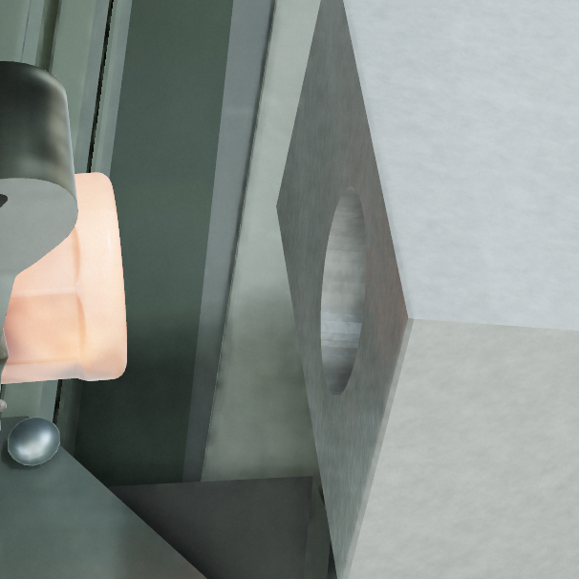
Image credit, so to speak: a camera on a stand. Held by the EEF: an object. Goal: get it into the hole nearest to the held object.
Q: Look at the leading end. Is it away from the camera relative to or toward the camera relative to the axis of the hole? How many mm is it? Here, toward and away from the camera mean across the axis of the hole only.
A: 0.0 mm
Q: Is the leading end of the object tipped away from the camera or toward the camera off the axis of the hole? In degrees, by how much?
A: 5° toward
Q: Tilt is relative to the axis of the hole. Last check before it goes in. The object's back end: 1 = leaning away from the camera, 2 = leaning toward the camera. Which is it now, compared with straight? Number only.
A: 1
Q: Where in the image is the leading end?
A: (118, 274)
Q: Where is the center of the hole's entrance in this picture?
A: (342, 291)
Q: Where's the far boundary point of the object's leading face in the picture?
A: (112, 273)
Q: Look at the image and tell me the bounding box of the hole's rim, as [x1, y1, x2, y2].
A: [320, 187, 366, 396]
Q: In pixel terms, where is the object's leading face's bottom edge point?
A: (126, 377)
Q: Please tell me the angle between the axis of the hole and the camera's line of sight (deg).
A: 78
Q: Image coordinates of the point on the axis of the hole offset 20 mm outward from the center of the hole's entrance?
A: (204, 281)
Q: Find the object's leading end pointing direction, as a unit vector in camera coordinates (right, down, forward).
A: [0.99, -0.08, 0.15]
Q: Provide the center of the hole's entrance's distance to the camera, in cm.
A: 47.9 cm
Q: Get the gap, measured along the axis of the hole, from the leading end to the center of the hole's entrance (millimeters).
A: 32.2
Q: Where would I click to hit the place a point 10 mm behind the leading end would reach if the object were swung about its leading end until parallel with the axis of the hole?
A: (47, 269)
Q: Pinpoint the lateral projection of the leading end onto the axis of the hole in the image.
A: (118, 275)
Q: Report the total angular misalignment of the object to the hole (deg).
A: 10
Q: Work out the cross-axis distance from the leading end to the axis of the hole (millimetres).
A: 0.1
